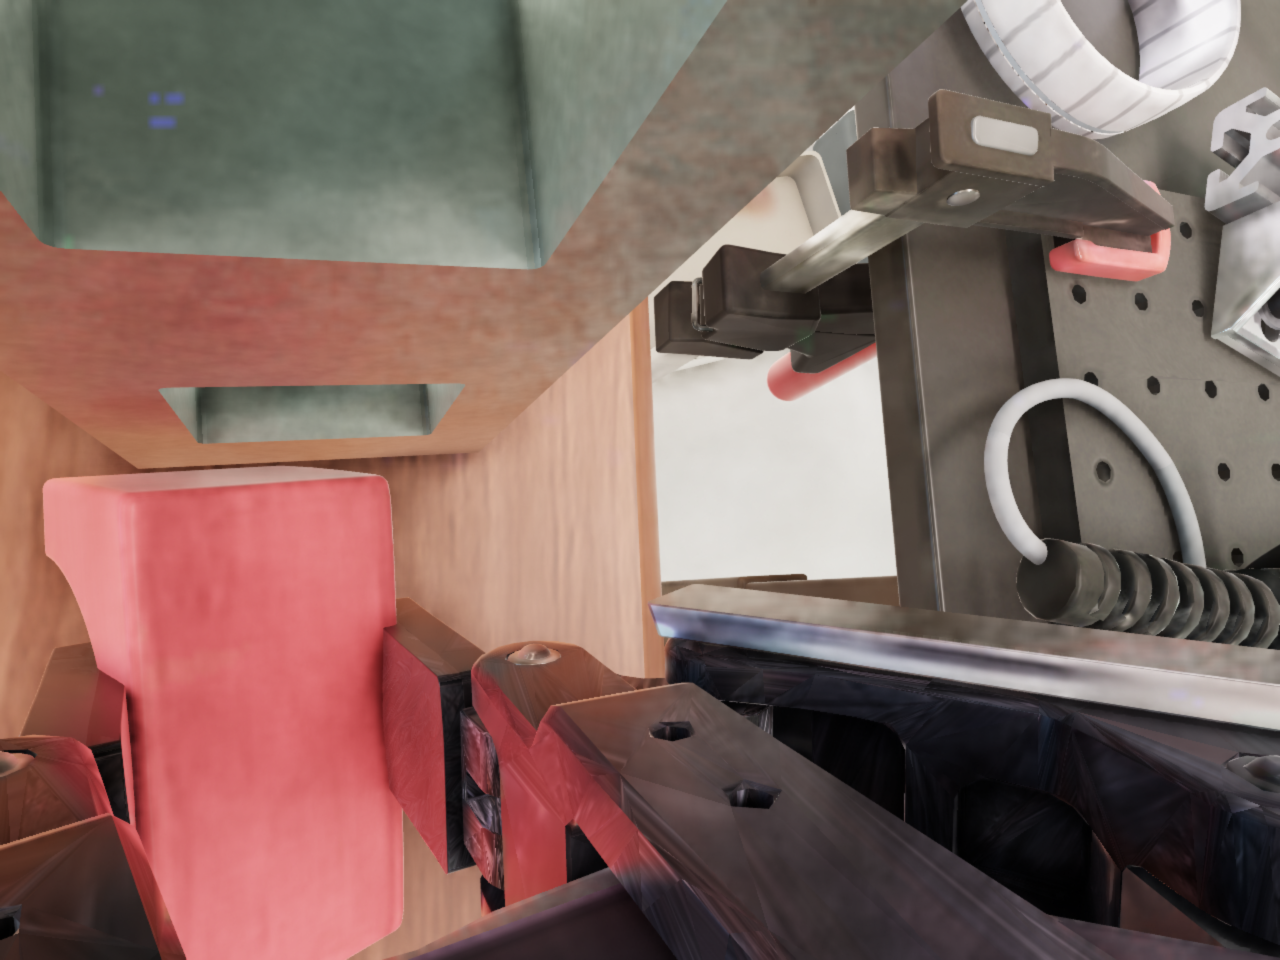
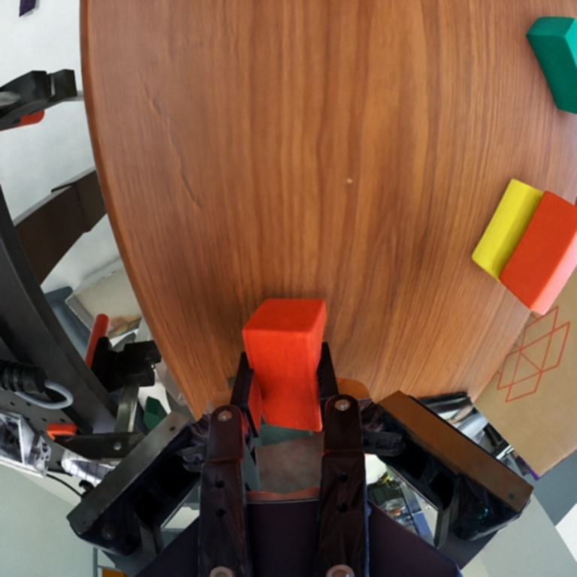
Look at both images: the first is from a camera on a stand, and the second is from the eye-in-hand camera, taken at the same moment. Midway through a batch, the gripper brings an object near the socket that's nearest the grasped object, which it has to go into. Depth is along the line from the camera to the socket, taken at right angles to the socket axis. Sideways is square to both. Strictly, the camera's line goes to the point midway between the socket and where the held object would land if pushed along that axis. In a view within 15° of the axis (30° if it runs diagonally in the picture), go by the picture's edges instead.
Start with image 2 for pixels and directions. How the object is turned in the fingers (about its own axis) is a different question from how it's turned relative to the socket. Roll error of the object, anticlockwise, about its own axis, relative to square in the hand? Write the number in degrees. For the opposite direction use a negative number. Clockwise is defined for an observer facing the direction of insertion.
-17.3
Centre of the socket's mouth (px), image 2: (278, 416)
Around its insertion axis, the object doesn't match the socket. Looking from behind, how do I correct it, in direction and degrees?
Counter-clockwise by 26.7°
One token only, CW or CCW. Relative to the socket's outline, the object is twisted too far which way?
CW
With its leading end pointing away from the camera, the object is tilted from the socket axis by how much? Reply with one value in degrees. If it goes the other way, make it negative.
-12.6
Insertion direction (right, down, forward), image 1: [-0.11, -0.99, 0.11]
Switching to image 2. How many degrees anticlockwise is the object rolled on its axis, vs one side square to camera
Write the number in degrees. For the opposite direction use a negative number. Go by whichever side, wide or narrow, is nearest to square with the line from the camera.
-21.3
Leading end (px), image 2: (299, 409)
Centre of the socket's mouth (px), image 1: (321, 416)
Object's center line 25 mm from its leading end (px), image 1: (229, 675)
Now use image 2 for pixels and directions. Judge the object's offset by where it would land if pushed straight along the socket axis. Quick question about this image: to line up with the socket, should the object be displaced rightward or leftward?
It should be displaced leftward.
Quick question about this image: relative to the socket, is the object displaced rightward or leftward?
It's displaced rightward.
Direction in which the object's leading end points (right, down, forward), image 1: [-0.01, -1.00, -0.09]
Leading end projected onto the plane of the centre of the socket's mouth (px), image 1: (215, 414)
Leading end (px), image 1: (218, 474)
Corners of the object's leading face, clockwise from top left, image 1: (37, 477), (283, 463), (392, 471), (117, 492)
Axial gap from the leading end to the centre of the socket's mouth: 7.4 mm
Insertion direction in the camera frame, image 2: [0.10, 0.80, 0.59]
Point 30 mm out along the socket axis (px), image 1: (337, 647)
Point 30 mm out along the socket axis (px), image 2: (270, 387)
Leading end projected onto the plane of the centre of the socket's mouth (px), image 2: (300, 415)
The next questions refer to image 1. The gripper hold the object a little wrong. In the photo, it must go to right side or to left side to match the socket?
Right side
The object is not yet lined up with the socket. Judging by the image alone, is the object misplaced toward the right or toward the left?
Toward the left
